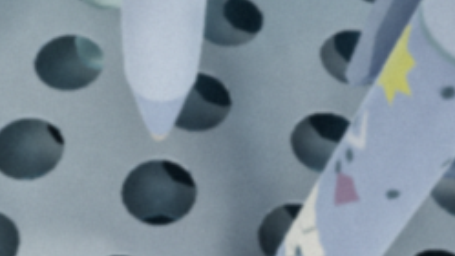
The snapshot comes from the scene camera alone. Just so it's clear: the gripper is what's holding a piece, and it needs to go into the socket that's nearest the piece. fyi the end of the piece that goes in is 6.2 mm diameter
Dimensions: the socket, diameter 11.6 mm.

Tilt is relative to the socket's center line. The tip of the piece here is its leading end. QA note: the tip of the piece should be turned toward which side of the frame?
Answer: Right
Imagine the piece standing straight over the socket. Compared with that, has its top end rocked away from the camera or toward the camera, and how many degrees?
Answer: Away from the camera, 6 degrees.
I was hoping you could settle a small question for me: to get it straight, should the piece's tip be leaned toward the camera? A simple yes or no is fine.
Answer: No
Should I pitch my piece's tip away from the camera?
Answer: Yes.
